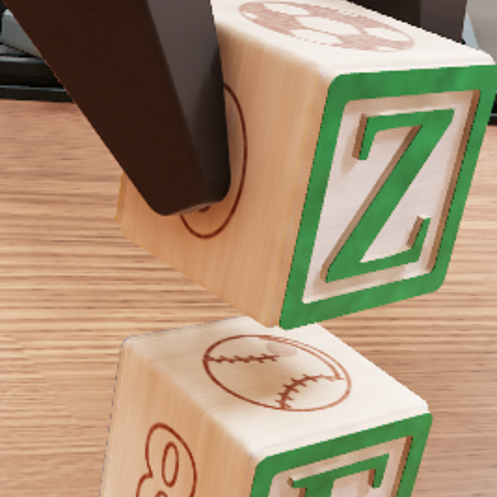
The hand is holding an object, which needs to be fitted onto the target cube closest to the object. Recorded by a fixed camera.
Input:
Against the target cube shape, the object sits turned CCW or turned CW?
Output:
CCW

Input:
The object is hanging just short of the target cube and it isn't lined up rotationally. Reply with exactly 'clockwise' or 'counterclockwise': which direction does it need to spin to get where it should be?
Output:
clockwise

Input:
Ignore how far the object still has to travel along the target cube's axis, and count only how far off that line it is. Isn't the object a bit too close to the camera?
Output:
No

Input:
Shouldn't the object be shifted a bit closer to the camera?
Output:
Yes

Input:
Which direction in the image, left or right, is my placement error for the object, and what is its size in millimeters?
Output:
Left, 3 mm

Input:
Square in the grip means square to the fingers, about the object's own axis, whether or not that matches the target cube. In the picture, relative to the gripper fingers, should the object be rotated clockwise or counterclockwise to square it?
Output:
It should be rotated clockwise.
